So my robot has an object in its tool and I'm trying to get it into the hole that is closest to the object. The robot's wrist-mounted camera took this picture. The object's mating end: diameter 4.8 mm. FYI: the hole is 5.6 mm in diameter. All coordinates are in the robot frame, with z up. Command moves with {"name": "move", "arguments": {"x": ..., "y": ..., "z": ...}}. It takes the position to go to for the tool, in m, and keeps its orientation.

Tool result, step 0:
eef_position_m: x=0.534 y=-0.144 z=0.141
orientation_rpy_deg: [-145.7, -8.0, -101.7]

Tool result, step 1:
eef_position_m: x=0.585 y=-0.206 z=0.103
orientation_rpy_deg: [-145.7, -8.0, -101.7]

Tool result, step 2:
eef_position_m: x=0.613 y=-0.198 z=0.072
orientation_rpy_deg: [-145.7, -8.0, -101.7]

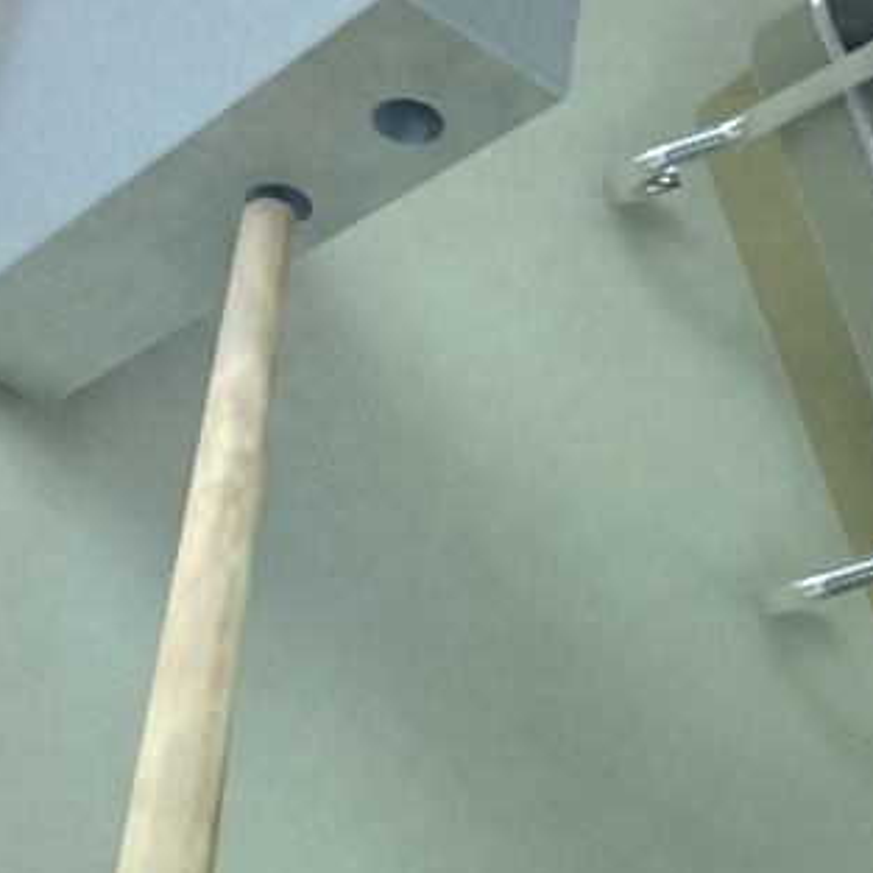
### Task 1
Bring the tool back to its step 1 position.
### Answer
{"name": "move", "arguments": {"x": 0.585, "y": -0.206, "z": 0.103}}
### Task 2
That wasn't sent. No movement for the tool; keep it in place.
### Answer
{"name": "move", "arguments": {"x": 0.613, "y": -0.198, "z": 0.072}}
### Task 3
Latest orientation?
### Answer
[-145.7, -8.0, -101.7]
